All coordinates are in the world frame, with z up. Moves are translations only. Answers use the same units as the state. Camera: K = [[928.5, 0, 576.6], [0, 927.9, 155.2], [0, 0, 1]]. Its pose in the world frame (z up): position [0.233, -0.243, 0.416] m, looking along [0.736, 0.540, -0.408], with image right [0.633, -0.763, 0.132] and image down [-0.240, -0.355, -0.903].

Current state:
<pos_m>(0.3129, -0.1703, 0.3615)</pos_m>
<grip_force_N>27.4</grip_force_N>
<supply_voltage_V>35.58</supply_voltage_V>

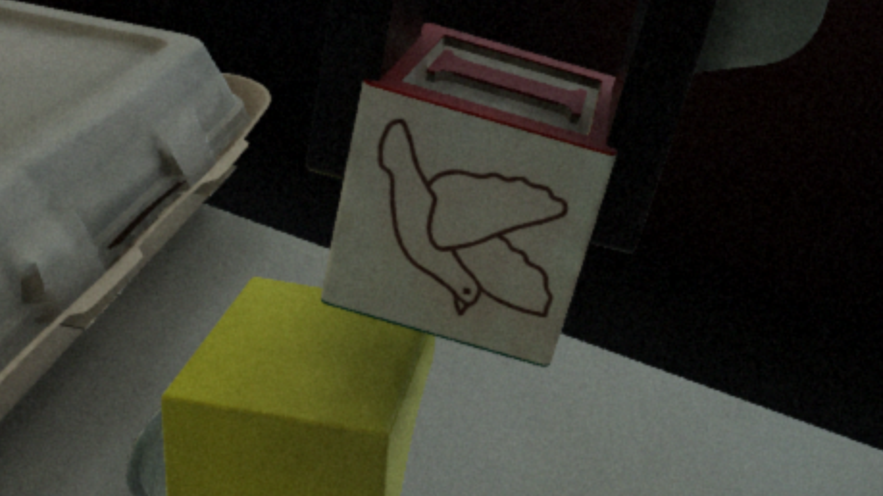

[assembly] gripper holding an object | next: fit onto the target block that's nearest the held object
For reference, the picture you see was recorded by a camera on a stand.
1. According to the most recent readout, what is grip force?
27.4 N
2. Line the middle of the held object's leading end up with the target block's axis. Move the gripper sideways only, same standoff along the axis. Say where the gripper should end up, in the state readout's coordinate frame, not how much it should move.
(0.2980, -0.1580, 0.3615)
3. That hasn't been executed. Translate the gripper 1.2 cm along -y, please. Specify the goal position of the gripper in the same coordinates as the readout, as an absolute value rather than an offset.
(0.3129, -0.1823, 0.3615)
